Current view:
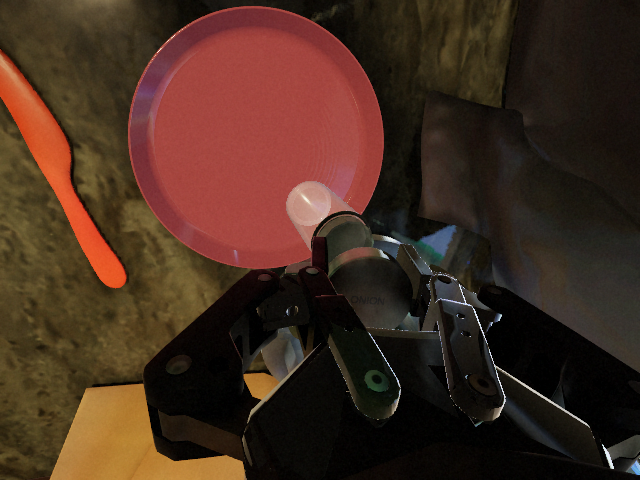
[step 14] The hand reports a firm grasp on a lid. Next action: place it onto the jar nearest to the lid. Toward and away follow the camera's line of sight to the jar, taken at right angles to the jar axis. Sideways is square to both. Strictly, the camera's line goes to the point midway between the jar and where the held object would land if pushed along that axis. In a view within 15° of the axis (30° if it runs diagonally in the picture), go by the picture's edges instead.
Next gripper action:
Swing the lid's tail end 8° to the right and 16° away from the viewer, pivoting on its leading end. Move the lid 8 mm to the right and 8 mm away from the viewer. Then push it straight on.
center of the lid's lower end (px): [362, 287]
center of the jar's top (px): [347, 247]
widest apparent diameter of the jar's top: 57 px
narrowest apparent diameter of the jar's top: 46 px
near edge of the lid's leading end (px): [338, 255]
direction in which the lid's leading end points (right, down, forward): [-0.03, -0.31, 0.95]
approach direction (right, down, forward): [-0.31, -0.42, 0.85]
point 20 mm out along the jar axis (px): [360, 262]
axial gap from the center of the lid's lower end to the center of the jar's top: 46 mm
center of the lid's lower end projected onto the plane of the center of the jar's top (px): [331, 247]
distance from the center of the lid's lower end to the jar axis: 11 mm
